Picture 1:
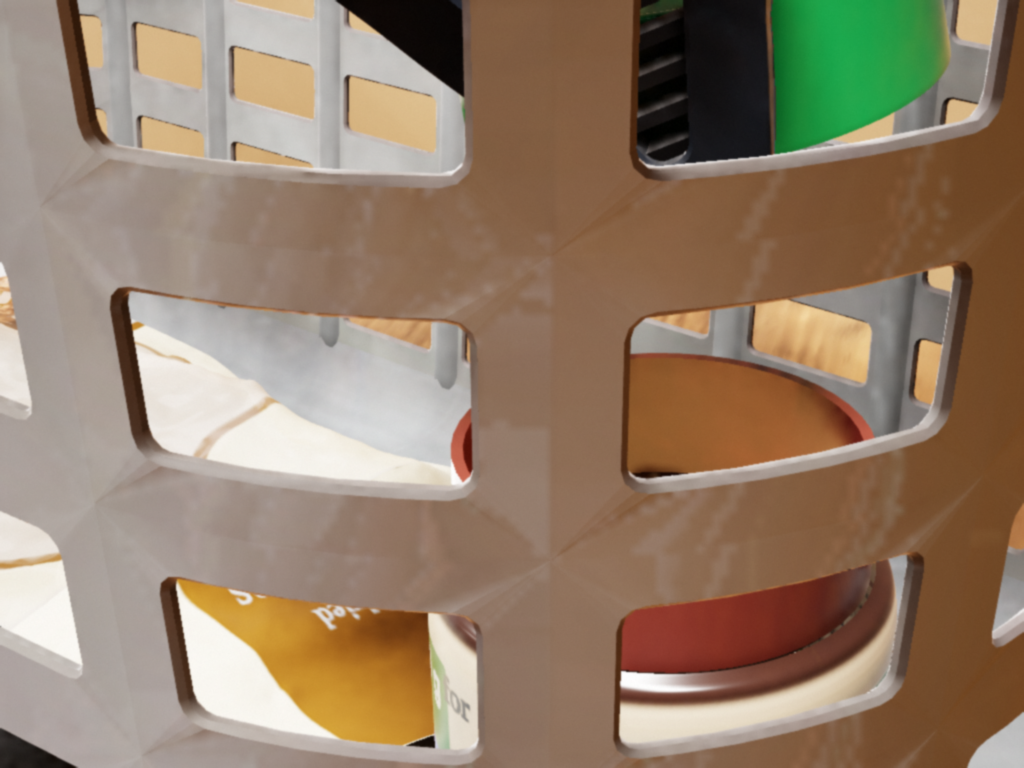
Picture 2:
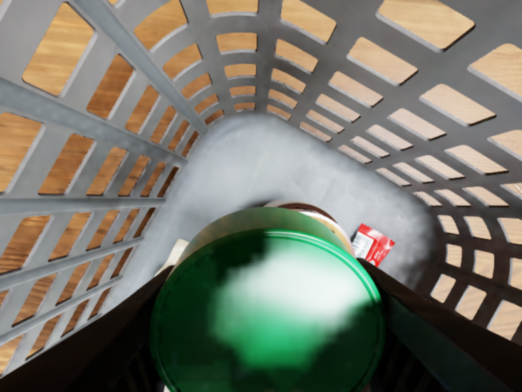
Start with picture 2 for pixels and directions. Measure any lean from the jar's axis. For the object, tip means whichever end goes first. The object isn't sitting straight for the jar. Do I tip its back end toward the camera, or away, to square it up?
Toward
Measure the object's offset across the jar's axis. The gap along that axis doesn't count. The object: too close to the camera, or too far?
Too close
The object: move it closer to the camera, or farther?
Farther
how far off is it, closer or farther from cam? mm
closer, 10.1 mm
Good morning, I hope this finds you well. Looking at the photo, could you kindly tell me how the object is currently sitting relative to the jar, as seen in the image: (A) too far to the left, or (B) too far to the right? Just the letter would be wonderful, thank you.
A
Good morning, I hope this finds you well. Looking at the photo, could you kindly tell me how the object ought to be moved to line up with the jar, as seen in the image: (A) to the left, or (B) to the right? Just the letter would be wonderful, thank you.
B
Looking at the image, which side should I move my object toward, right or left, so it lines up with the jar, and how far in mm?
Right, 19.5 mm
